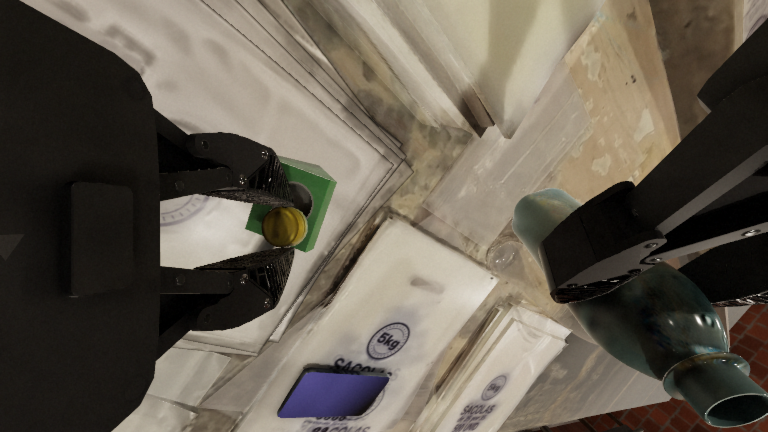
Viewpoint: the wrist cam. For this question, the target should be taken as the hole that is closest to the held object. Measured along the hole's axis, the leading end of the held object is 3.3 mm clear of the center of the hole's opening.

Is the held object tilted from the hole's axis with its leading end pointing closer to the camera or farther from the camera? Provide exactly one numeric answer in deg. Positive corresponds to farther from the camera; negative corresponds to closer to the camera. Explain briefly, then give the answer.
Leading end at [289, 226]
10 mm back along its center line: [282, 226]
If it were straight, that would be at [282, 228]
The difference has a component of 0.4 px farther from the camera
At about 1.41 px/mm, that's 0.4 / 1.41 = 0.3 mm
Its tail end leans asin(0.3 / 10) = 2° that way, so its leading end points closer to the camera
Answer: -2
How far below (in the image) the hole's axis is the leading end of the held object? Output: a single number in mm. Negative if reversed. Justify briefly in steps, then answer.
Leading end at [289, 226], hole at [292, 203]
Gap along the axis ≈ 3.3 mm
Pushed straight in, it lands at [291, 226]
Its miss has a component of 22.9 px down in the image
Scale that way ≈ 1.38 px/mm
Offset = 22.9 / 1.38 = 16.6 mm
Answer: 16.6
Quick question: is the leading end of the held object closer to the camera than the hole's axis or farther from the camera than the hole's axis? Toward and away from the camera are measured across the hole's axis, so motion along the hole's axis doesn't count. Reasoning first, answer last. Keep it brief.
Leading end at [289, 226], hole at [292, 203]
Gap along the axis ≈ 3.3 mm
Pushed straight in, it lands at [291, 226]
Its miss has a component of 4.3 px farther from the camera
Scale that way ≈ 1.33 px/mm
Offset = 4.3 / 1.33 = 3.2 mm
Answer: farther
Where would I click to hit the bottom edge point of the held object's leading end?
[290, 246]
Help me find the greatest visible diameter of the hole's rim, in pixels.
40
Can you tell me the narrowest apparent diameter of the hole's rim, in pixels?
38
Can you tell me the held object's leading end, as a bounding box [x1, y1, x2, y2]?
[270, 207, 308, 246]
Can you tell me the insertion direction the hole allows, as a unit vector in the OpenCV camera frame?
[0.09, -0.05, 0.99]
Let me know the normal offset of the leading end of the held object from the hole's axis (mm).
17.0
